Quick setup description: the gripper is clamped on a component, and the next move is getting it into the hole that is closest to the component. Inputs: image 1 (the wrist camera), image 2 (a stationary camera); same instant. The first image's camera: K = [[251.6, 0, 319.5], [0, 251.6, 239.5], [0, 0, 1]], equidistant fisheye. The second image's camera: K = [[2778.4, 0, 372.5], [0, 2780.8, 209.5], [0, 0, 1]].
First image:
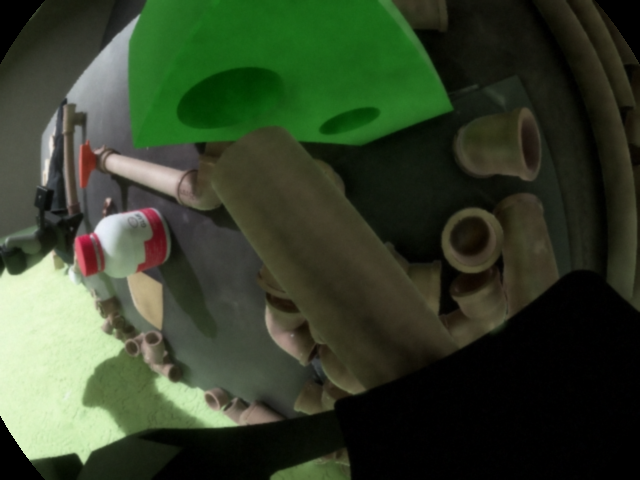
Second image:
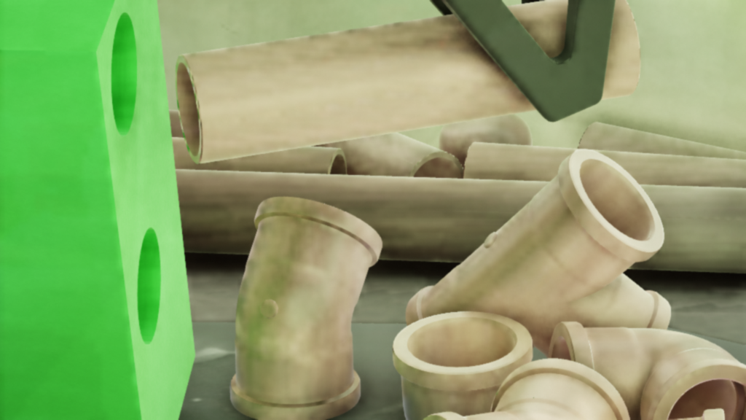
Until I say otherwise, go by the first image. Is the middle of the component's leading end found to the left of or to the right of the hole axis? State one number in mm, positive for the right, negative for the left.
1.0
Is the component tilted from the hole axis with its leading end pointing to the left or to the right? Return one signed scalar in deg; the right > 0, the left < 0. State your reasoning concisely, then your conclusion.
Leading end at (252, 161)
50 mm back along its center line: (367, 310)
If it were straight, that would be at (308, 327)
The difference has a component of 55.2 px to the right
At about 3.69 px/mm, that's 55.2 / 3.69 = 15.0 mm
Its rear end leans asin(15.0 / 50) = 17° that way, so its leading end points to the left
Answer: -17
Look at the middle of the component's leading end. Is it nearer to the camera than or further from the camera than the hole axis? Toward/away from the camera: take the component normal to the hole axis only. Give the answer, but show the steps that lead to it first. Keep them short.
The first image: leading end at (252, 161), hole at (231, 102)
The second image: leading end at (188, 109), hole at (124, 74)
Let g be the gap along the axis, d the offset away from the first image's camera, and s the offset to the right in the first image
s ≈ 1.0 mm
In the first image it looks 17.6 mm out along the axis: 0.87 g + 0.5 d = 17.6
In the second image it looks 8.0 mm across the axis (down is positive): 0.95 d + 0.3 s = 8.0
Solving: g = 15.6 mm, d = 8.1 mm
Answer: Further
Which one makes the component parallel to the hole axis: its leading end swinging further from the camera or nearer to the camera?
Nearer
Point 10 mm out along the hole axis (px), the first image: (240, 134)
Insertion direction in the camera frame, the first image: [-0.31, -0.95, -0.10]
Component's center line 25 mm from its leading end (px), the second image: (290, 93)
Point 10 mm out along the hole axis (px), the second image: (165, 75)
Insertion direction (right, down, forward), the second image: [-0.99, -0.02, 0.12]
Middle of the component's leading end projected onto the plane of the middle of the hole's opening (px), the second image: (122, 108)
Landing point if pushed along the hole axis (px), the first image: (238, 113)
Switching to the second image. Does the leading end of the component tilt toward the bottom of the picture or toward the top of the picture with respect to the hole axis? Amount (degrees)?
10° down
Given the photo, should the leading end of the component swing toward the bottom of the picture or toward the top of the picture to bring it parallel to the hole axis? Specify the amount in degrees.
10° up
